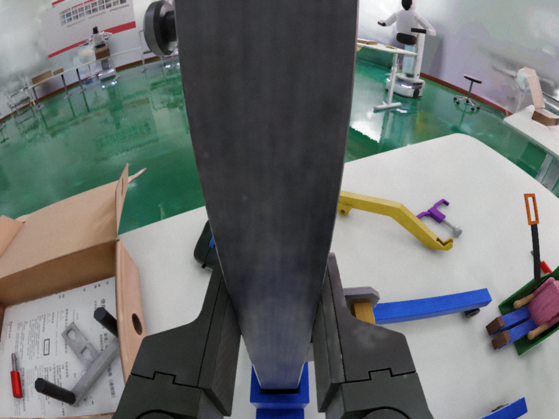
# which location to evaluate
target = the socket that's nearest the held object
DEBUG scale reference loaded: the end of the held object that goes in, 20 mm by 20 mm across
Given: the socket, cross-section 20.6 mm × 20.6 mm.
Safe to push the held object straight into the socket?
No. Tilt the held object's upper end 2 deg down in the image, pivoting on its lower end. Move the held object 2.0 mm down in the image. Then guide it straight in.
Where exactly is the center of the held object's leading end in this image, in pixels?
[279, 372]
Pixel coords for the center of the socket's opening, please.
[279, 376]
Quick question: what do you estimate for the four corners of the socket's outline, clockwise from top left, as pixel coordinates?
[261, 358], [298, 359], [299, 394], [259, 393]
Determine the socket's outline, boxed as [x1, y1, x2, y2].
[259, 358, 299, 394]
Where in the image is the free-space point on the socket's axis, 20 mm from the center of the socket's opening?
[279, 368]
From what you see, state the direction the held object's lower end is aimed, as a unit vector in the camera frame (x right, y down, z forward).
[0.01, 0.77, 0.64]
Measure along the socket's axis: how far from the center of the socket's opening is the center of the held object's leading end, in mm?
Hard to tell when looking along the axis: probably 0 to 10 mm. A look from the side would settle it.
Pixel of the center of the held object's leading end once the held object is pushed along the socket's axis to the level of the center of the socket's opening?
[279, 373]
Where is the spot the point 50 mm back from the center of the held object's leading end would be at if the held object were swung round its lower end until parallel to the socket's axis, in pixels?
[277, 345]
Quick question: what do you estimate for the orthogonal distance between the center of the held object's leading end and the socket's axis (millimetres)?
2.0 mm
